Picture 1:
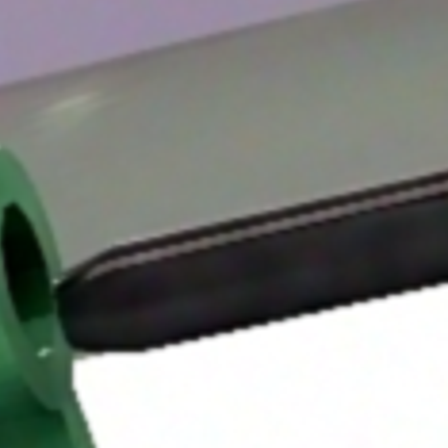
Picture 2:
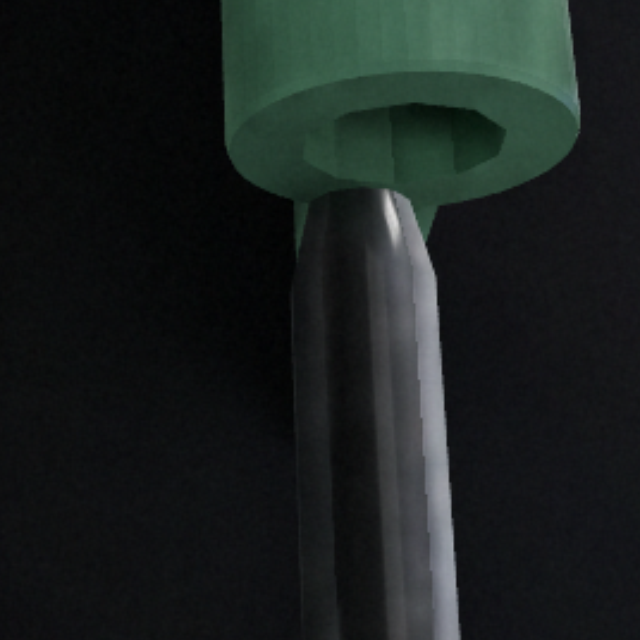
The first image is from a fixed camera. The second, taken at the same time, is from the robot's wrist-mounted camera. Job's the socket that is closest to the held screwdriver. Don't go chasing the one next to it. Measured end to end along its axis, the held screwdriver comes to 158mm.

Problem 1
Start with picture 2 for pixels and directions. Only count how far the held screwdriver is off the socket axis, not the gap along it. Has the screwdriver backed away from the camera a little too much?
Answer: Yes
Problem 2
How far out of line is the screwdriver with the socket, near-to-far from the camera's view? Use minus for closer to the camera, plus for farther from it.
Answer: +2 mm
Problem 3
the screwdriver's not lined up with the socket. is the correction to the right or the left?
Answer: to the right
